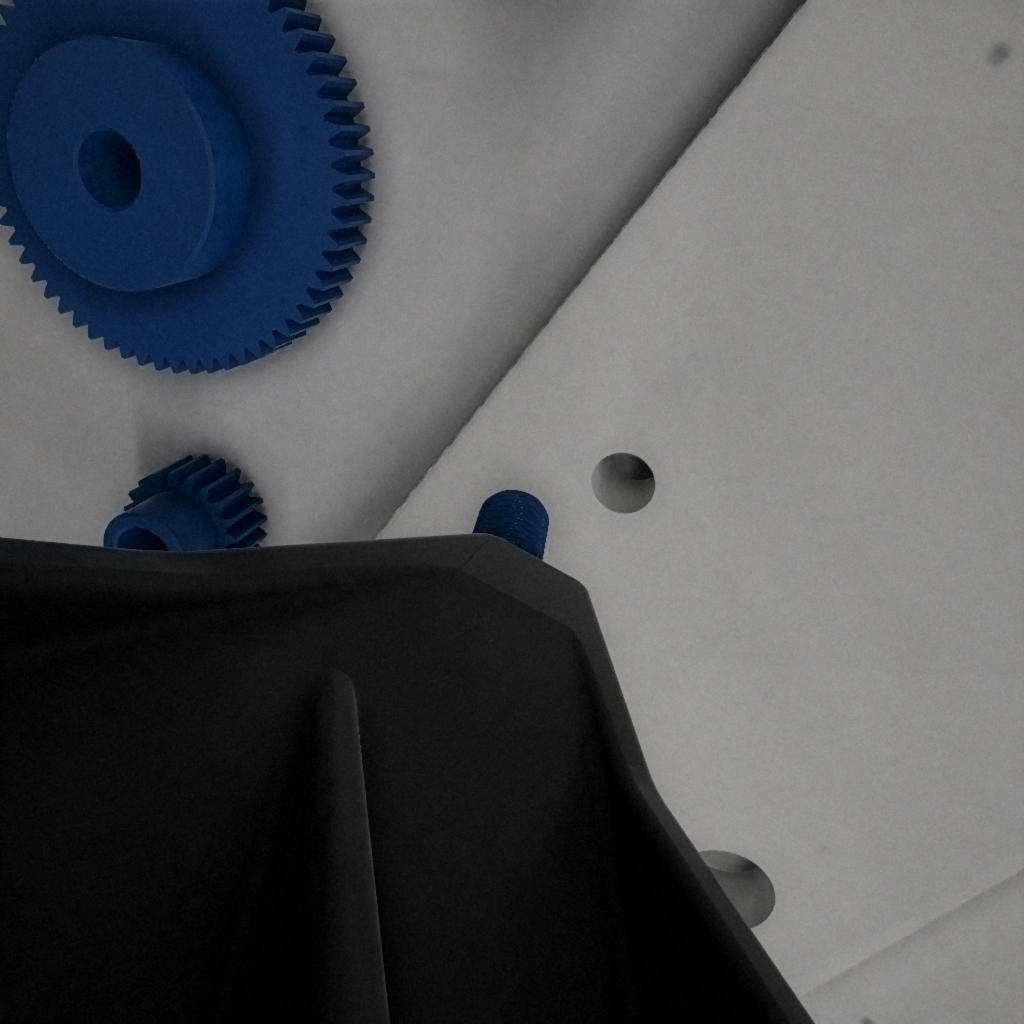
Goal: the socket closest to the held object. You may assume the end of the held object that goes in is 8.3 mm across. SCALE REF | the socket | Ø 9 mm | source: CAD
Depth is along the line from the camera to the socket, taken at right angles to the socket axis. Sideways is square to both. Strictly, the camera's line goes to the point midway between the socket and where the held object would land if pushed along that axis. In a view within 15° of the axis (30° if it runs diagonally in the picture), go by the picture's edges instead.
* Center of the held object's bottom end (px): [513, 519]
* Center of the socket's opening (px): [622, 483]
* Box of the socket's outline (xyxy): [591, 453, 654, 513]
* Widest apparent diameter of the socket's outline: 63 px
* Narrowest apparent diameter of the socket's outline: 58 px
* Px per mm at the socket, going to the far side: 6.5
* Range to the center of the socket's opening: 13.0 cm
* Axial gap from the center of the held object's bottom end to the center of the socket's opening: 26.9 mm
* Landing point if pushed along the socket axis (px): [565, 449]
